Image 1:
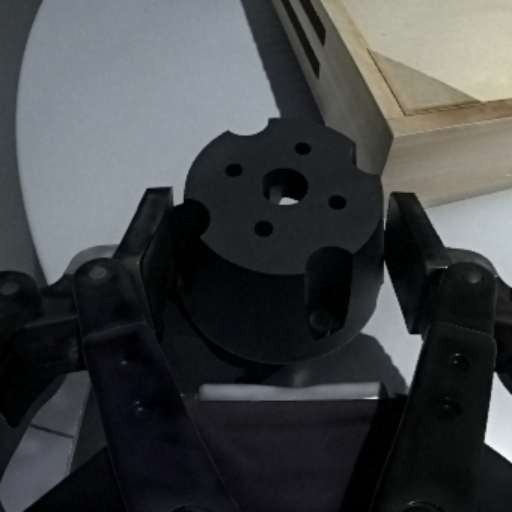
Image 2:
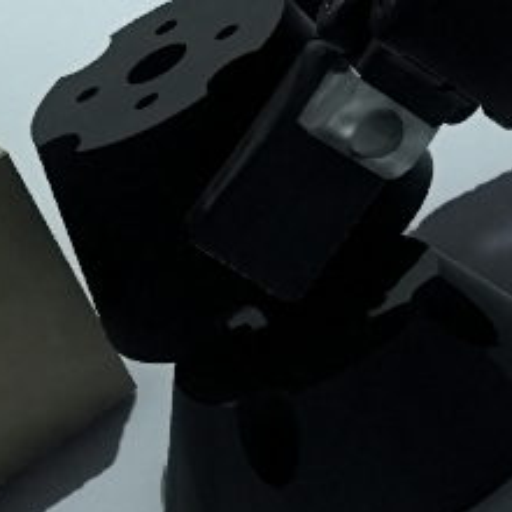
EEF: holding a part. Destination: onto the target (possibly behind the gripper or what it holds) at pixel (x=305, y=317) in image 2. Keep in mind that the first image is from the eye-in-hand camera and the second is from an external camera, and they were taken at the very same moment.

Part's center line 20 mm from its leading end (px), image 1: (282, 227)
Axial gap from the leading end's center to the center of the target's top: 3 mm
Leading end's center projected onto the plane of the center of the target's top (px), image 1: (280, 268)
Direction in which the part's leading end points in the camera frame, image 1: [-0.06, 0.59, 0.81]
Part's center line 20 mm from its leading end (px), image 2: (209, 148)
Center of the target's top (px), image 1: (197, 264)
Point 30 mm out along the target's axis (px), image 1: (181, 213)
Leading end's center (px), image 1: (280, 264)
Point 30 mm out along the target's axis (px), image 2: (226, 164)

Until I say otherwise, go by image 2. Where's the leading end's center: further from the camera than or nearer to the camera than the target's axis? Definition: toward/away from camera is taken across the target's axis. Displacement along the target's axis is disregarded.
Further
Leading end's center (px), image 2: (268, 243)
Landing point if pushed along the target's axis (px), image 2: (275, 258)

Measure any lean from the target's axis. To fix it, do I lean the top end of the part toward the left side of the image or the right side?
Right side

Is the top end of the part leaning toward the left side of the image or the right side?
Left side
